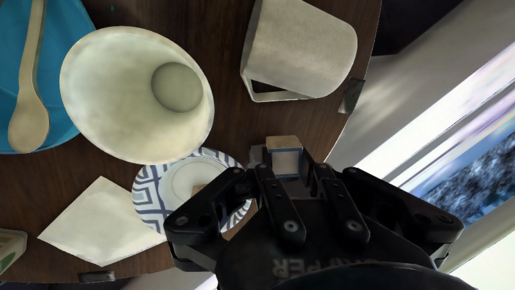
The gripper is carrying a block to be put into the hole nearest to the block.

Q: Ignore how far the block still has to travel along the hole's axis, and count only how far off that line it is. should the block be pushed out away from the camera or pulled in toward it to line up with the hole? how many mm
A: pushed out away from the camera, 18.8 mm

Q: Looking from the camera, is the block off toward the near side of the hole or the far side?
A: Near side

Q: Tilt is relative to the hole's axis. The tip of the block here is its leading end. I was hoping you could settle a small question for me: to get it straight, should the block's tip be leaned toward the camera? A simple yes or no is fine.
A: No

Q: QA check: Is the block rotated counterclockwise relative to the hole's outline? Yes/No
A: No

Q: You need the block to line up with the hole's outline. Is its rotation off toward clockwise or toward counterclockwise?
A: It's off toward clockwise.
